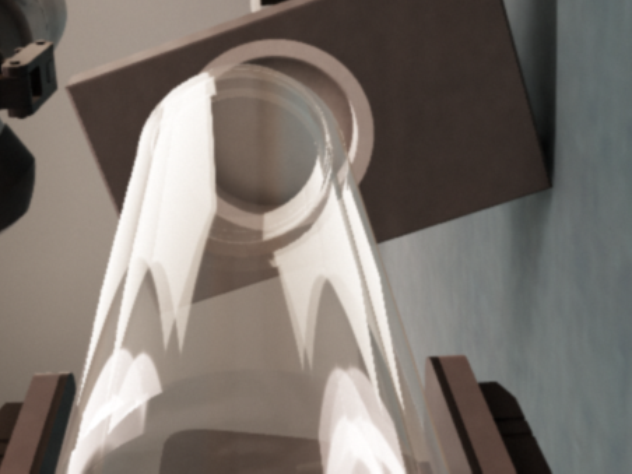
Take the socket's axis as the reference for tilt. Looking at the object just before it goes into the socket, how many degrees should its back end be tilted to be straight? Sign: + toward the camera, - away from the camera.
+4°

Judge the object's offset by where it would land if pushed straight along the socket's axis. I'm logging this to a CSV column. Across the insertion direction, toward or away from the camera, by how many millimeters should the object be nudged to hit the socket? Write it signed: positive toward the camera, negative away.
-5

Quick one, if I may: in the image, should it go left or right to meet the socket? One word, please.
right
